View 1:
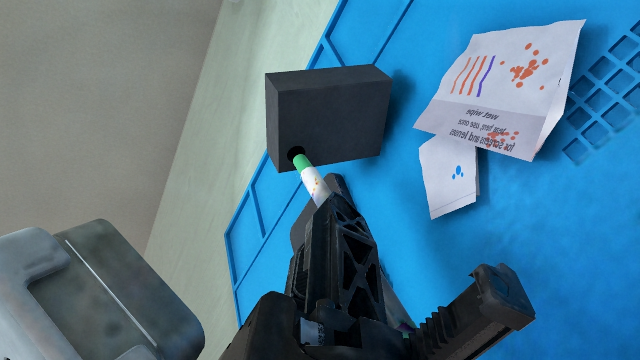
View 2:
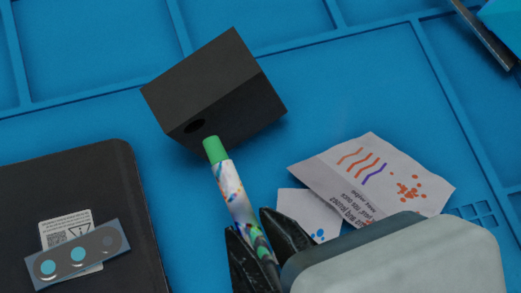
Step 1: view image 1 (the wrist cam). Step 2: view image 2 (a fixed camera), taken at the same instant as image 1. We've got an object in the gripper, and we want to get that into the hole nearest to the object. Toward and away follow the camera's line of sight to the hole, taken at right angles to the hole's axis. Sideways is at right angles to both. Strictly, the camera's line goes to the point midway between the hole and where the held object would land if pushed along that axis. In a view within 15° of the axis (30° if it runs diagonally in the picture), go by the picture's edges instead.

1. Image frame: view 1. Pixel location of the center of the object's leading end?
x=298, y=158

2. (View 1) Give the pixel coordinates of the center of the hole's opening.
x=296, y=154

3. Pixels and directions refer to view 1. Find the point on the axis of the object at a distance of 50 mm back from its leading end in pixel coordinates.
x=342, y=230

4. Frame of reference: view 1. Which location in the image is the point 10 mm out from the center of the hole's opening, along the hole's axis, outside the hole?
x=302, y=164

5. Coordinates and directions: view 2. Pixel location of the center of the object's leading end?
x=209, y=138

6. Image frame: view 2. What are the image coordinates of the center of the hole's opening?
x=194, y=126

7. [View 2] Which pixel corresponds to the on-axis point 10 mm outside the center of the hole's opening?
x=205, y=145

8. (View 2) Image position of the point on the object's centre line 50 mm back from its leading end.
x=255, y=248

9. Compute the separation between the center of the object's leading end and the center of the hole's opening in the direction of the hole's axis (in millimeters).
9.1 mm

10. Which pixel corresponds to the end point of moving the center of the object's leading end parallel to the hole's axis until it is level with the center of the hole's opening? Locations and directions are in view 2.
x=199, y=121

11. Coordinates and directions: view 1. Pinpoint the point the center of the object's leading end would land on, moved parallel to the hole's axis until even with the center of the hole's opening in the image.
x=293, y=149

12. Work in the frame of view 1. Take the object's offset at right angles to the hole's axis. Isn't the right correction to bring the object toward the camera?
No

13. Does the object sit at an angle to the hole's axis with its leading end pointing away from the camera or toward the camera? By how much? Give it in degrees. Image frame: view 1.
Toward, 9.6 degrees

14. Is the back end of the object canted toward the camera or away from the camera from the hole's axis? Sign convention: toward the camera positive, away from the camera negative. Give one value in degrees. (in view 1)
-9.6
